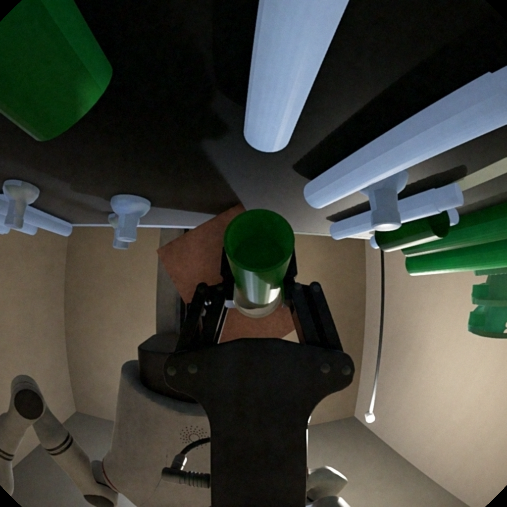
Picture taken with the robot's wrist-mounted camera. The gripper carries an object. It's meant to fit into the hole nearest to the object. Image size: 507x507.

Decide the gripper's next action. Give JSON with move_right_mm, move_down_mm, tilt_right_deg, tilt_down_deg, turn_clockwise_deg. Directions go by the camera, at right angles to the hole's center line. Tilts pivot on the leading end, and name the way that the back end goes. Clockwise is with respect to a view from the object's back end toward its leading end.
{"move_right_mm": 0.2, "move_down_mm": 3.5, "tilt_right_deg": 9, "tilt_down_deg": 16, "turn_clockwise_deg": 0}

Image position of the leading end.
(258, 288)

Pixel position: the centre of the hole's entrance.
(256, 292)

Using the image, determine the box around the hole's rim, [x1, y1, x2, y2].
[234, 270, 278, 314]

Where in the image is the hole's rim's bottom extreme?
(256, 314)

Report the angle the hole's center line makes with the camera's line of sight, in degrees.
10°

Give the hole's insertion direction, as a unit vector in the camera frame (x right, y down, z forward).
[-0.15, 0.12, 0.98]

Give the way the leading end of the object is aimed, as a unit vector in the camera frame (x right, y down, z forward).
[0.02, 0.40, 0.92]

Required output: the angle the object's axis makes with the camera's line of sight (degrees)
15°

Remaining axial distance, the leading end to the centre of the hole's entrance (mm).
Unclear from nearly end-on: probably 0 to 16 mm. A look from the side would help.

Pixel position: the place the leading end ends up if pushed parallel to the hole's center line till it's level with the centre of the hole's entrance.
(256, 287)

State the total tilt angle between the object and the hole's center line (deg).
19°

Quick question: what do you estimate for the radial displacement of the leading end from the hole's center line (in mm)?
3 mm
